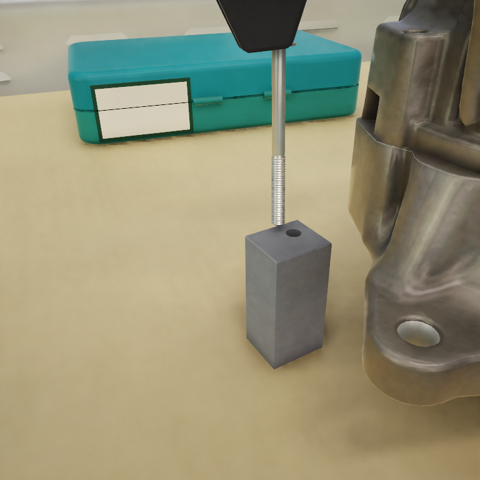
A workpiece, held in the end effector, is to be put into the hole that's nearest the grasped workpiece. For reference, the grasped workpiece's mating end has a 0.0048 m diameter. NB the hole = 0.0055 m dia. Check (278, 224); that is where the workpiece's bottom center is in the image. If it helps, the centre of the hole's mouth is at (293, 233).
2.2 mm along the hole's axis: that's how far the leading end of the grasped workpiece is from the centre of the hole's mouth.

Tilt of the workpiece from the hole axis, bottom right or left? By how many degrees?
right, 1 degree

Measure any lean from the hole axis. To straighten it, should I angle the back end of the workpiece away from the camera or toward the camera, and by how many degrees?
Toward the camera, 6 degrees

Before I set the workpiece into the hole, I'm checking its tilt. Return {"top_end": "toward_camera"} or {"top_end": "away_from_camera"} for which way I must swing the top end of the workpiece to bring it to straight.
{"top_end": "toward_camera"}

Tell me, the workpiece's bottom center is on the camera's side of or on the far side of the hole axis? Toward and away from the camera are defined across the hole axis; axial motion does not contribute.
far side

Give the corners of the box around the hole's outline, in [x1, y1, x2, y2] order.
[285, 229, 301, 236]

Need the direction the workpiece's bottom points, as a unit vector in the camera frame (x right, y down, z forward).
[0.03, 0.91, 0.42]

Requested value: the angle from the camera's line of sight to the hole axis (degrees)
60 degrees

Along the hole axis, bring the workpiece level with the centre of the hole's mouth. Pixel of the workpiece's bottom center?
(277, 229)

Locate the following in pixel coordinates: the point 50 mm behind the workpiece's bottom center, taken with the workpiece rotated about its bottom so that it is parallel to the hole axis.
(281, 78)

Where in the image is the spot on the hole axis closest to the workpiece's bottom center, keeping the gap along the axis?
(293, 227)
